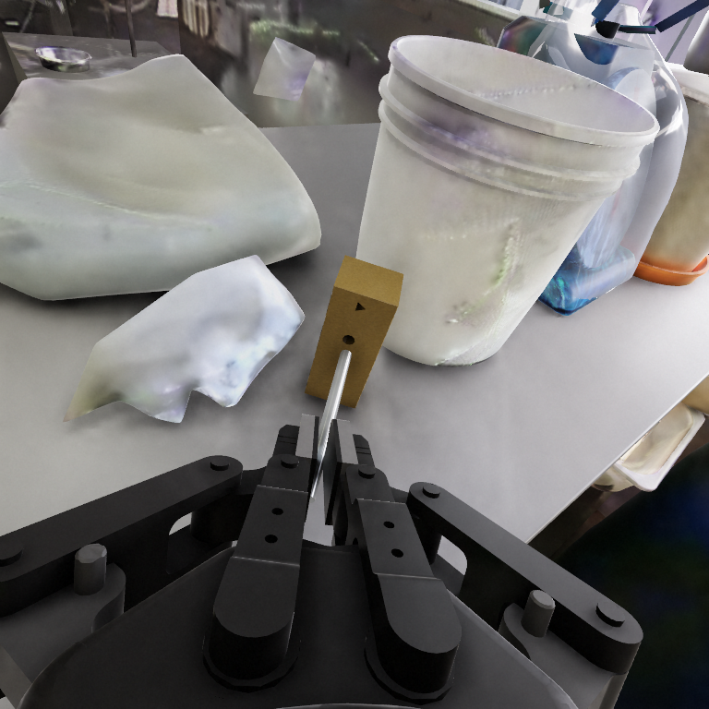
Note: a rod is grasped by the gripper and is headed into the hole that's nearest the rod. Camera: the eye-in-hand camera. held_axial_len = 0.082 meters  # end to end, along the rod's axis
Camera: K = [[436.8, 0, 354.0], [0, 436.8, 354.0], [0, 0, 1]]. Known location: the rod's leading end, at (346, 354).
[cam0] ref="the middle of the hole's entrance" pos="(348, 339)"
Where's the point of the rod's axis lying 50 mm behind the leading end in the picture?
(325, 431)
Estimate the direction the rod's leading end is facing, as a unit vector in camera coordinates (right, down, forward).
[0.16, -0.65, 0.74]
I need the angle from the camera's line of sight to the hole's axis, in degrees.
42°
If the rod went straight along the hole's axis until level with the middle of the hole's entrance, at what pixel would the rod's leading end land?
(348, 346)
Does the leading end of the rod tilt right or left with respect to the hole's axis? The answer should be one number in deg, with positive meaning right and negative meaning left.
0
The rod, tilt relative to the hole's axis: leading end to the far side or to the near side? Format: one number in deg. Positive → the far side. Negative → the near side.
+2
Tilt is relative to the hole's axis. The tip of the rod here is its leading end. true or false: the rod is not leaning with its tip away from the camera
false
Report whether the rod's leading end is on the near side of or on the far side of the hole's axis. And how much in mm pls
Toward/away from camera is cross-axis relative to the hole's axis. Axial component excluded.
far side, 4.6 mm
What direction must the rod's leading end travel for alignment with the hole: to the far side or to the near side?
near side
